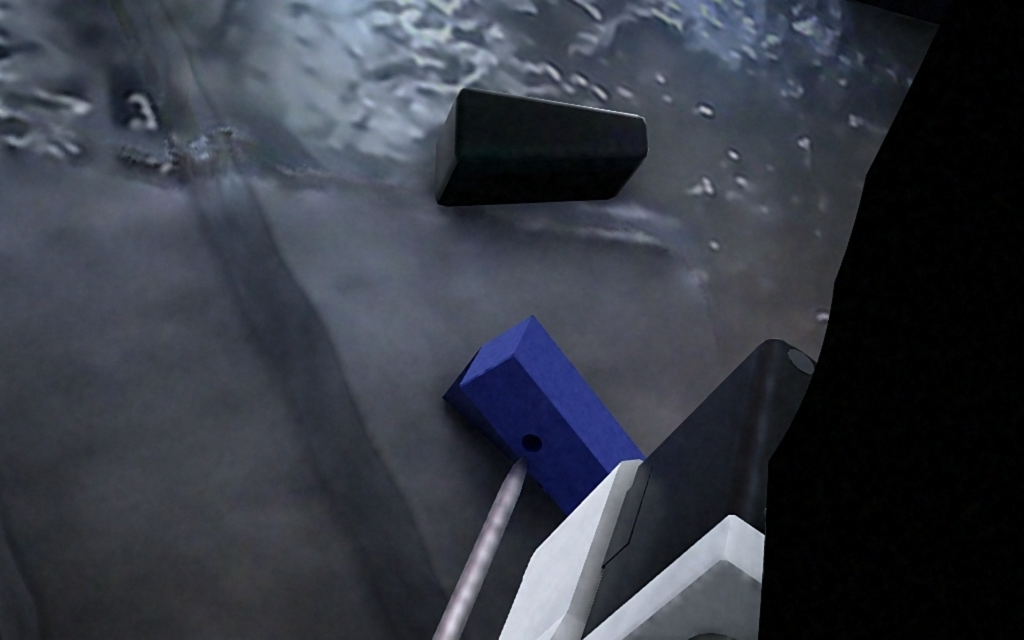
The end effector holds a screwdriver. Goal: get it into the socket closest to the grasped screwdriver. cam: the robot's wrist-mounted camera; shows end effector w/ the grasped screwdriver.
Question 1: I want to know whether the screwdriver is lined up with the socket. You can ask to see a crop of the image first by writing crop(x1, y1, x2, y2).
crop(460, 410, 570, 520)
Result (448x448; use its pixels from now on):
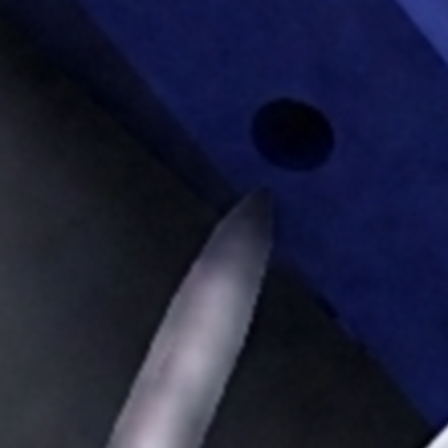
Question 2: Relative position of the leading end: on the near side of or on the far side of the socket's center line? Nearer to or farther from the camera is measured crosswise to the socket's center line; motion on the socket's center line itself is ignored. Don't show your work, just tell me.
near side
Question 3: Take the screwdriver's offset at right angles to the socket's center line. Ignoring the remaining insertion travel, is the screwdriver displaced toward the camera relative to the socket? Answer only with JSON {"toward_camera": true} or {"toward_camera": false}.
{"toward_camera": true}
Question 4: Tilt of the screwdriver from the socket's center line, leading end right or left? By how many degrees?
right, 1 deg
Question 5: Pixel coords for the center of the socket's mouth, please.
(292, 135)
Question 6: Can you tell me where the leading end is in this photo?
(262, 193)
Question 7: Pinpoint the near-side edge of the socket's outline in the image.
(305, 102)
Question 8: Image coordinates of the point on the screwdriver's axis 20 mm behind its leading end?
(195, 354)
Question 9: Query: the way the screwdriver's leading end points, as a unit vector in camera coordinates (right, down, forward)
[0.25, -0.43, 0.87]
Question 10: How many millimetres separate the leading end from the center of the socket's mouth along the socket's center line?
10 mm
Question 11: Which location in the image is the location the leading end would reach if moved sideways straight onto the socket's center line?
(261, 211)
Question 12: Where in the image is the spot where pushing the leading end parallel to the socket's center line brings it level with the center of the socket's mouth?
(293, 117)
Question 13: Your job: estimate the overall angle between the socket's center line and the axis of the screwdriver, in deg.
1 deg
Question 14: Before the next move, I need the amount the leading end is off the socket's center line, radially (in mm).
2 mm
